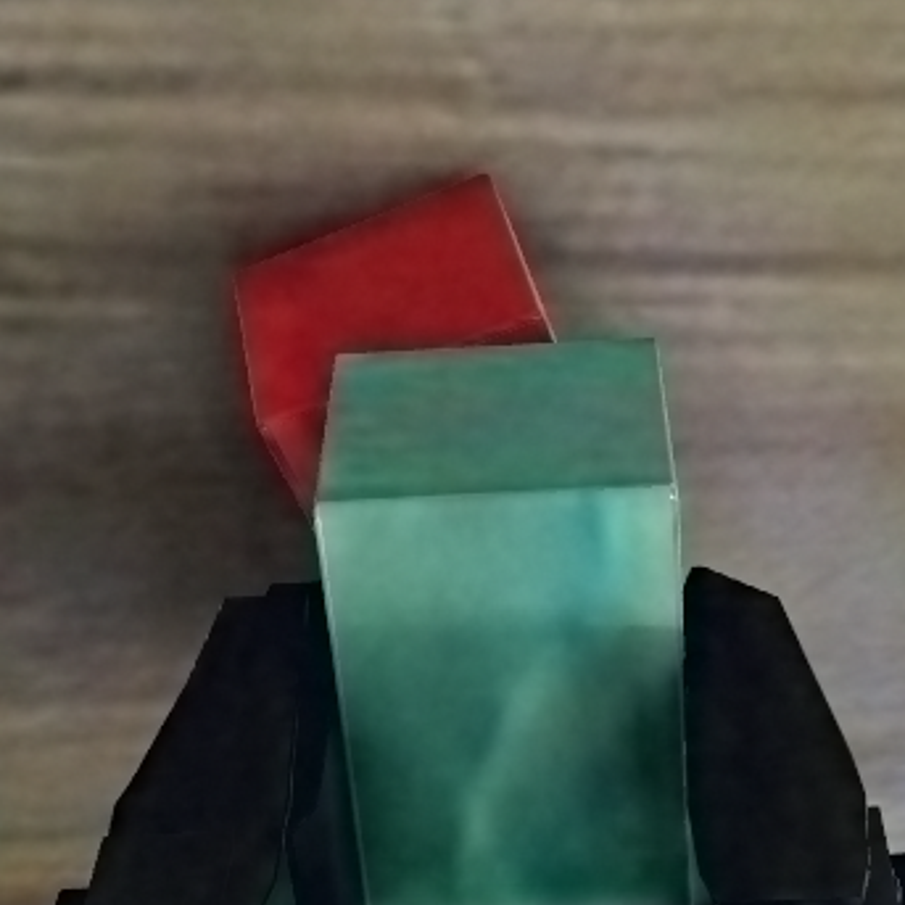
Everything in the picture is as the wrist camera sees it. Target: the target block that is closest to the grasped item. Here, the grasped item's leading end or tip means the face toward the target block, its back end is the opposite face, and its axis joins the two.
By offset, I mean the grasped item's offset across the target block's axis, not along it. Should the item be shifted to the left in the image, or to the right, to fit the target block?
It should be shifted to the left.
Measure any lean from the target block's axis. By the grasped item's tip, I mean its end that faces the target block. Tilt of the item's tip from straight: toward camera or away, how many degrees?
Away, 8.8°
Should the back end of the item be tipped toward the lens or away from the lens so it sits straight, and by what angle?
Away from the lens, 8.8°
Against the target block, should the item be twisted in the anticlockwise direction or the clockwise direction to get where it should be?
anticlockwise
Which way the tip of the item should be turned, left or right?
It should be turned to the left.
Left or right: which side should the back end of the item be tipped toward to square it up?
Right
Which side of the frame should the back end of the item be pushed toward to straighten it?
Right
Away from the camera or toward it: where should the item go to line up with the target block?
Away from it
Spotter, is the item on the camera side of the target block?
Yes
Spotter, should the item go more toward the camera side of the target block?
No
